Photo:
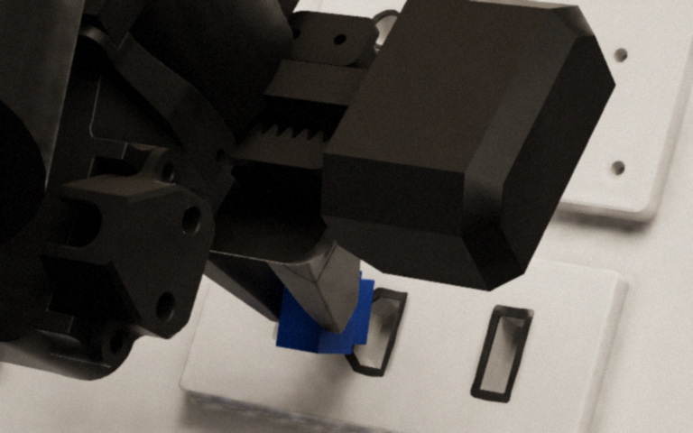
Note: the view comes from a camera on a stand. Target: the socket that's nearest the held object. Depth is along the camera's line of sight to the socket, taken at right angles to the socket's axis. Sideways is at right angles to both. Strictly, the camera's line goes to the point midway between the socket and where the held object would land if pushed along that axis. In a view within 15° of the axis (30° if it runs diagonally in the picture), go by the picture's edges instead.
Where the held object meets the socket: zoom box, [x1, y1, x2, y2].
[240, 180, 450, 390]
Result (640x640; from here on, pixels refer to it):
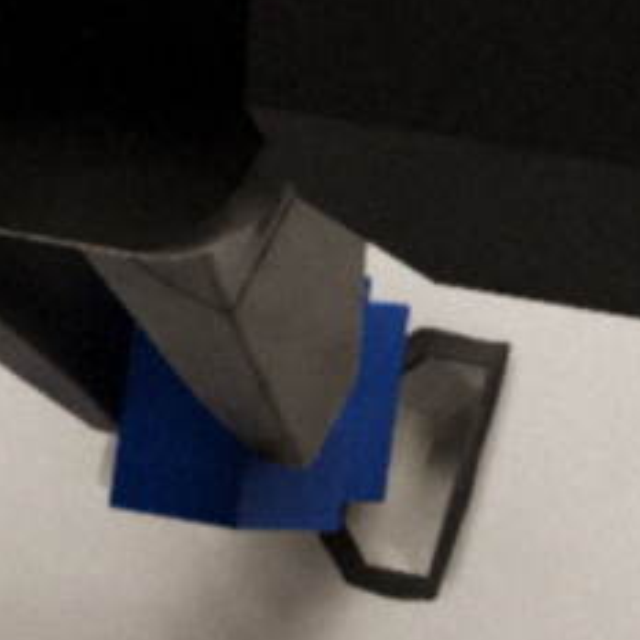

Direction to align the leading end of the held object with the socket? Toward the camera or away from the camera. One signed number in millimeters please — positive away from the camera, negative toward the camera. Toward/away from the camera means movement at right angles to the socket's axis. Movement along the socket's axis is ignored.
-4

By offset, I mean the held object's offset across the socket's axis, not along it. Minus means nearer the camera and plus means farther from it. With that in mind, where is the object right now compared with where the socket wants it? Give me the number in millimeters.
+4 mm
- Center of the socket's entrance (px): [407, 461]
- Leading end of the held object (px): [355, 396]
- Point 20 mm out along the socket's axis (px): [292, 390]
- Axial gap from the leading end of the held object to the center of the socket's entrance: 5 mm
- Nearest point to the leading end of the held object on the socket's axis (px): [379, 444]
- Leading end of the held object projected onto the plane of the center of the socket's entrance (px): [383, 413]
